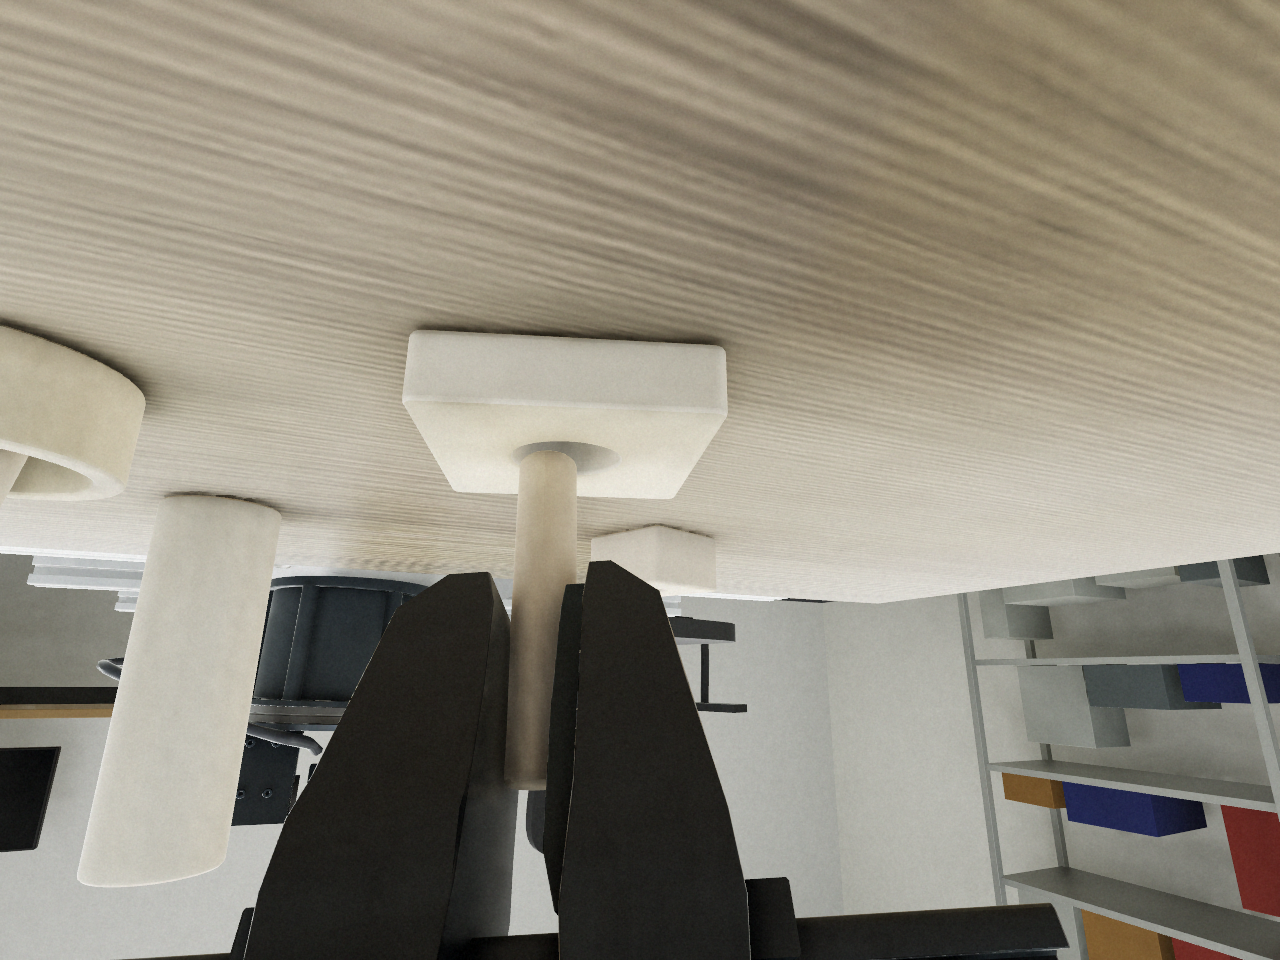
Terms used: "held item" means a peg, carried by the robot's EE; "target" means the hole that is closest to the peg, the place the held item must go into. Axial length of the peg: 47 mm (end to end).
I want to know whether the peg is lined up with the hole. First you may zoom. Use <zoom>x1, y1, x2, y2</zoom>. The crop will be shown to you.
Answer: <zoom>390, 320, 750, 680</zoom>
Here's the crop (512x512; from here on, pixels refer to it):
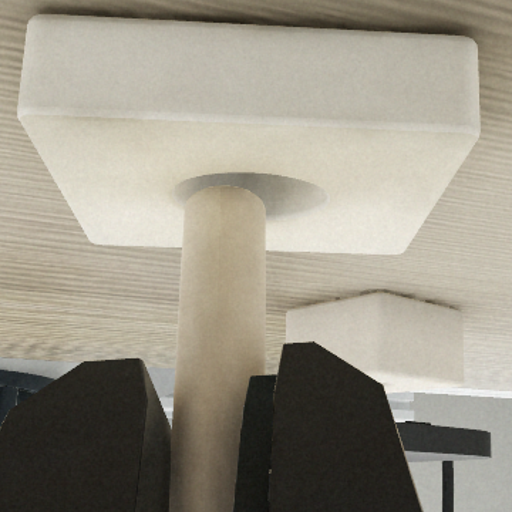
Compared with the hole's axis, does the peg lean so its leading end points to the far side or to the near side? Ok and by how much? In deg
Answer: Far side, 16.7 deg
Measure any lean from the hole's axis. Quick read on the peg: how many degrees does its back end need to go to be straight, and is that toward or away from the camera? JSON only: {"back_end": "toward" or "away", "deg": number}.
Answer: {"back_end": "away", "deg": 16.7}
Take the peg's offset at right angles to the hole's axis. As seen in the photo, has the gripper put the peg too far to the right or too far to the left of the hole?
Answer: It has put it too far to the left.
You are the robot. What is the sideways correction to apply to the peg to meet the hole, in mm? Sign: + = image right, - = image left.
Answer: +3 mm
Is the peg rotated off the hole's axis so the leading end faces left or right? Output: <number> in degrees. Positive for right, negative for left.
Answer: -1.3
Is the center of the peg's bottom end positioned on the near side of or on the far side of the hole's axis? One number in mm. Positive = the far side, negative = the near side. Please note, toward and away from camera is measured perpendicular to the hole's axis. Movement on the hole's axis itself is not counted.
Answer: -3
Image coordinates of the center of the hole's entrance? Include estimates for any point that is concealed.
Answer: [251, 200]
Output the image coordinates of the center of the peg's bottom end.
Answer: [225, 205]
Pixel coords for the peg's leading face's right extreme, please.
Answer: [265, 206]
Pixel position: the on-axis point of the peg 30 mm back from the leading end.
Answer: [218, 469]
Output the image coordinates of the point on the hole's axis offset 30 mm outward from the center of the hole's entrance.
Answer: [240, 470]
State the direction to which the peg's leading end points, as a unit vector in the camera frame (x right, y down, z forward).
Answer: [-0.05, -0.84, 0.54]
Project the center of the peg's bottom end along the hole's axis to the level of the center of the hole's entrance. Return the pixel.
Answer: [226, 191]
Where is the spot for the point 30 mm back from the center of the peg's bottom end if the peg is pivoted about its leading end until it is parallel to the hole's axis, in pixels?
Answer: [211, 485]
